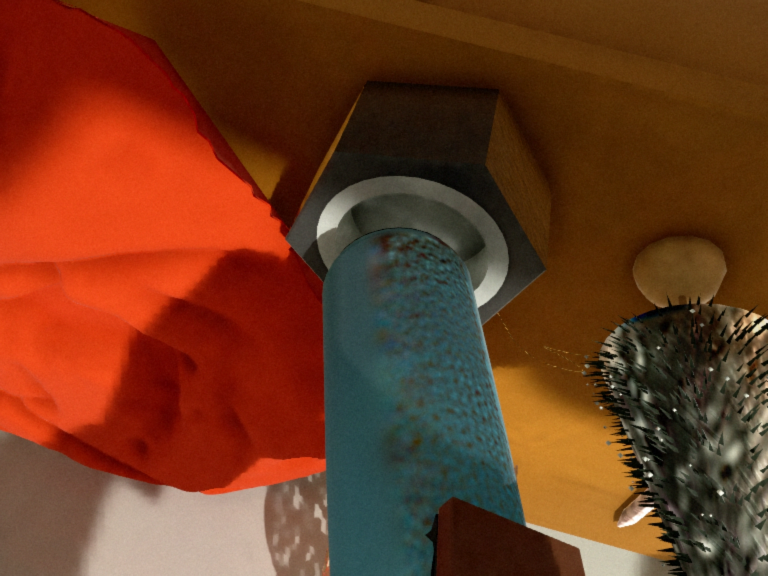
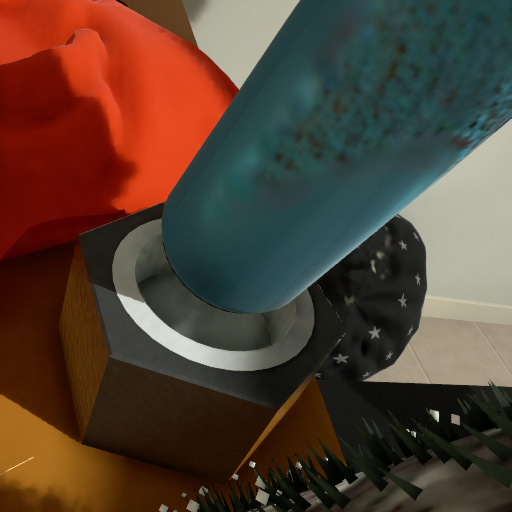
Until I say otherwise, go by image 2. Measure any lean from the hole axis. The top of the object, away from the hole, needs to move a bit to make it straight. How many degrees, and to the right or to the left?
12° to the left

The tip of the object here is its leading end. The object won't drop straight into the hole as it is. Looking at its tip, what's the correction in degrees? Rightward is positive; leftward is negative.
+12°

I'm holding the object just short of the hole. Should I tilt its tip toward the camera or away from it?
Toward the camera.

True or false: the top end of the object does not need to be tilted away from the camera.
False

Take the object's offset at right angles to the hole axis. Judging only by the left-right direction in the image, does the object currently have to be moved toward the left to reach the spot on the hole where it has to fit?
No

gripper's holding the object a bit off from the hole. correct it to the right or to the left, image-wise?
to the right

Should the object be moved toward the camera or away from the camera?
toward the camera

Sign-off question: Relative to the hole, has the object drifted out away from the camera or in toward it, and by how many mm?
Out away from the camera, 2 mm
